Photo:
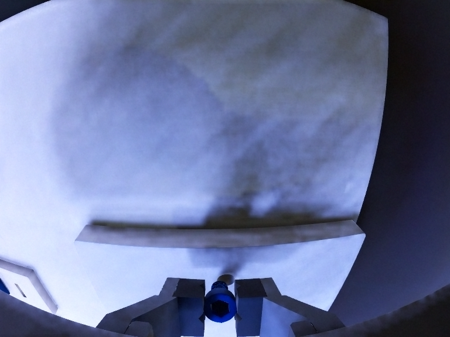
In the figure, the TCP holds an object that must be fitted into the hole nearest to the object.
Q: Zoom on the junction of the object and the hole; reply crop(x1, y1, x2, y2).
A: crop(170, 227, 280, 337)
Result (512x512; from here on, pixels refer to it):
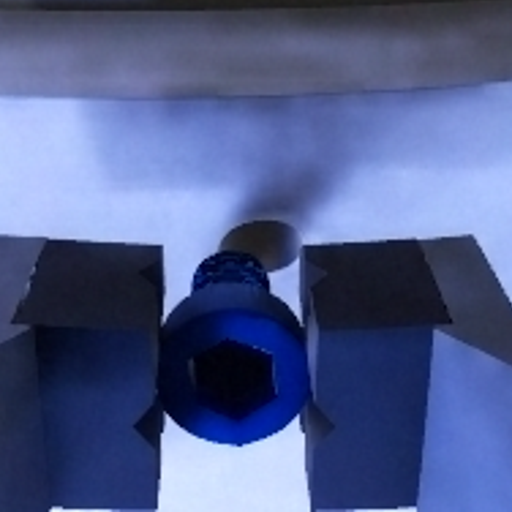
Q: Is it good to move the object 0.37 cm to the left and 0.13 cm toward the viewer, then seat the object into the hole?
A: No. That move goes the wrong way. Tilt the object's tail end 35° away from the viewer, pivoting on its leading end. Shift the object 0.37 cm to the right and 0.13 cm toward the viewer. Then slide it straight in.
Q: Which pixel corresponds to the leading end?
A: (230, 284)
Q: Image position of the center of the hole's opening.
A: (261, 248)
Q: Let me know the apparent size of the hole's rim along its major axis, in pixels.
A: 84 px
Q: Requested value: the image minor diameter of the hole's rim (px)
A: 52 px
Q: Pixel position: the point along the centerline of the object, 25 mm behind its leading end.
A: (232, 367)
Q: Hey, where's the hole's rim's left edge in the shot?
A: (219, 252)
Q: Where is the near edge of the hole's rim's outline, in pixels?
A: (259, 221)
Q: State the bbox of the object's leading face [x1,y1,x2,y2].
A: [191, 248, 269, 319]
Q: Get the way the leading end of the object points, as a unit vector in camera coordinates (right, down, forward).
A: [-0.03, 0.24, 0.97]
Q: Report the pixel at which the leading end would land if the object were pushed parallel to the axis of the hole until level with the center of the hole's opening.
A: (228, 259)
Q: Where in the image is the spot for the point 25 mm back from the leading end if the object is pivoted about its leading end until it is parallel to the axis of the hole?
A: (250, 489)
